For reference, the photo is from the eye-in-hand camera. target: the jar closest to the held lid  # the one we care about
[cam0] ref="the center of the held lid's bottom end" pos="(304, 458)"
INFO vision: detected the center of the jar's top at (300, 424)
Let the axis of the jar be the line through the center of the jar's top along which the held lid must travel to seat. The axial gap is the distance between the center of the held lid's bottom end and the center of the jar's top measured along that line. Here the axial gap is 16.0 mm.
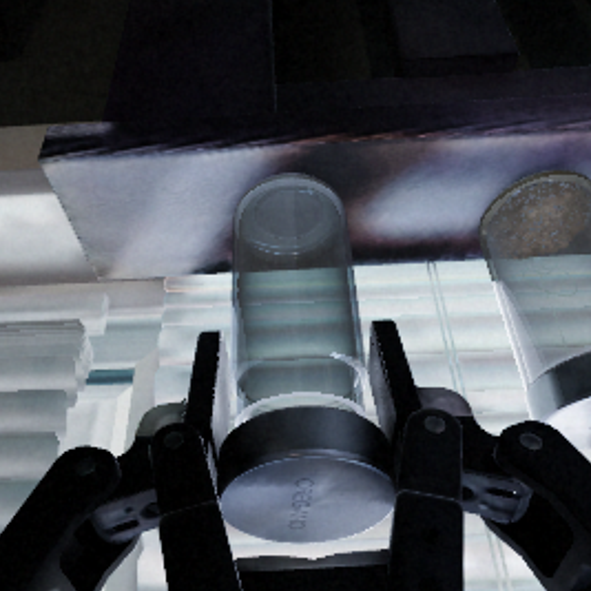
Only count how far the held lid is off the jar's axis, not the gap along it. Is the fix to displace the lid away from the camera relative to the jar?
Yes

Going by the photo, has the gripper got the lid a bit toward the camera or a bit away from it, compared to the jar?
A bit toward the camera, 12.7 mm.

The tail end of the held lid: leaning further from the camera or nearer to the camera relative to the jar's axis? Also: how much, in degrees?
11.1 degrees nearer

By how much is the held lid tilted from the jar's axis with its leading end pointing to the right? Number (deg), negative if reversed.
-0.3

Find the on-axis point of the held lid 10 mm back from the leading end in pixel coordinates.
(306, 492)

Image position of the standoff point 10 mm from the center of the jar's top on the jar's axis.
(302, 455)

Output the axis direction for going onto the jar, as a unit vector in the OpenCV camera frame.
[-0.03, -0.86, 0.52]

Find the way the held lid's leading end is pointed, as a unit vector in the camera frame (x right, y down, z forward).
[-0.02, -0.74, 0.67]

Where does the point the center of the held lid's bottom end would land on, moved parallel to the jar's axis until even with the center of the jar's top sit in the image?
(301, 403)

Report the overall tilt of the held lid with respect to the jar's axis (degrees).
11.1

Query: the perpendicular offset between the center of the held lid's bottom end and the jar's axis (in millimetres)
12.7
